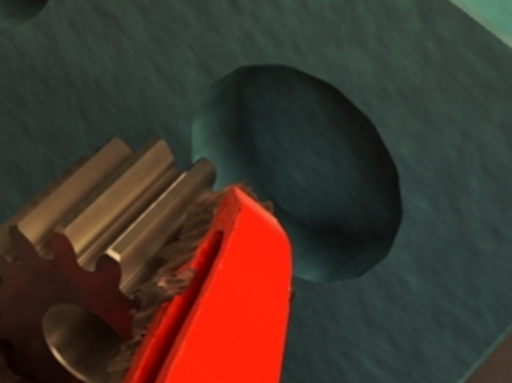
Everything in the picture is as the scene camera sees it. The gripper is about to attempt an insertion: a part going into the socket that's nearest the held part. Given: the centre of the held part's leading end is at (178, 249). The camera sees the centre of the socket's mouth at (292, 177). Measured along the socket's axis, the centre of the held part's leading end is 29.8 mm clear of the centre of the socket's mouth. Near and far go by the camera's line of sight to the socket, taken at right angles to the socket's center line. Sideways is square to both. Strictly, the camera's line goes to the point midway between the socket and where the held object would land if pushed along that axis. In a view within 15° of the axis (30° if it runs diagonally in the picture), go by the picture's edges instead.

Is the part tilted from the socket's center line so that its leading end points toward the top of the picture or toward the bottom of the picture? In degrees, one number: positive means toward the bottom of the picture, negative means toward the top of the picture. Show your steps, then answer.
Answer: Leading end at (178, 249)
20 mm back along its center line: (107, 325)
If it were straight, that would be at (101, 316)
The difference has a component of 11.2 px toward the bottom of the picture
At about 6.74 px/mm, that's 11.2 / 6.74 = 1.7 mm
Its back end leans asin(1.7 / 20) = 5° that way, so its leading end points toward the top of the picture
Final answer: -5
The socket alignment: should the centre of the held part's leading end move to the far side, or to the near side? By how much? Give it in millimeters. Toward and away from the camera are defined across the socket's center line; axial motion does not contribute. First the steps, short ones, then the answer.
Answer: Leading end at (178, 249), socket at (292, 177)
Gap along the axis ≈ 29.8 mm
Pushed straight in, it lands at (275, 166)
Its miss has a component of 6.1 px to the far side
Scale that way ≈ 4.15 px/mm
Offset = 6.1 / 4.15 = 1.5 mm
Final answer: Near side, 1.5 mm
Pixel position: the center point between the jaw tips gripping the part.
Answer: (152, 241)
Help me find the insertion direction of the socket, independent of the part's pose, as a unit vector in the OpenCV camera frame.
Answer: [0.51, -0.49, 0.71]
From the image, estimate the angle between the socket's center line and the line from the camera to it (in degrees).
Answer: 43°
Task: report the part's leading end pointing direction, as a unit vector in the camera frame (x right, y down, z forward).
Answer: [0.46, -0.56, 0.69]
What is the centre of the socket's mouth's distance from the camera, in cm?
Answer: 21.9 cm
